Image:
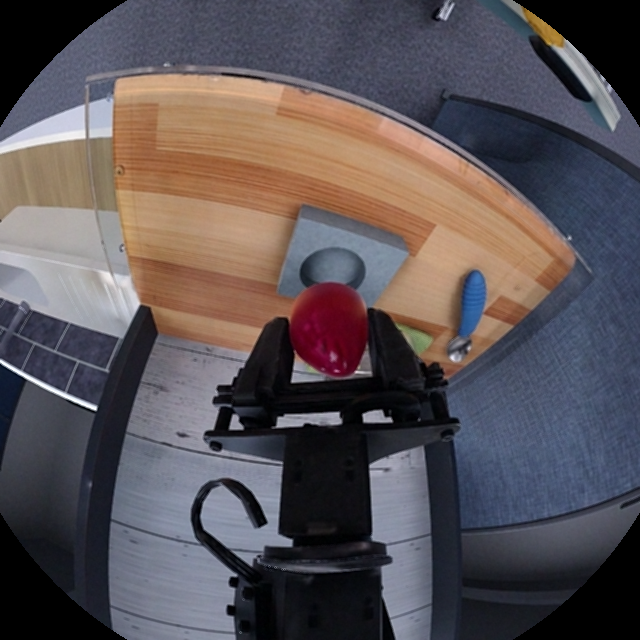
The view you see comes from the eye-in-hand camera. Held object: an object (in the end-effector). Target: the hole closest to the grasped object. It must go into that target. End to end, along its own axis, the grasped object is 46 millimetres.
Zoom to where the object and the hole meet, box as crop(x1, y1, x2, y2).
crop(200, 190, 460, 450)
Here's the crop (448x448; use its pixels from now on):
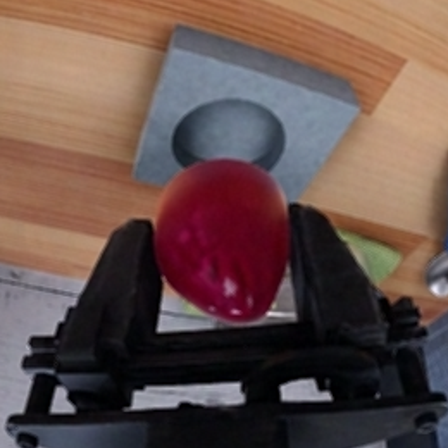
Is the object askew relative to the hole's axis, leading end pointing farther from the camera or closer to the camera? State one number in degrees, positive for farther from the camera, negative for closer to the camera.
16.3
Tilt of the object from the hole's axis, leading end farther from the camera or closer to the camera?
farther
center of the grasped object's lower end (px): (222, 215)
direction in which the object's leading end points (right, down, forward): [0.03, -0.57, 0.82]
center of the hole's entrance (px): (228, 145)
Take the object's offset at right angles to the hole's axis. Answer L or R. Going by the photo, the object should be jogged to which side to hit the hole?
R
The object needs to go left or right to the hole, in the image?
Right
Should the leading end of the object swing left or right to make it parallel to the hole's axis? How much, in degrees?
0.4 degrees left
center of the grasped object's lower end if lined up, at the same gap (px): (232, 213)
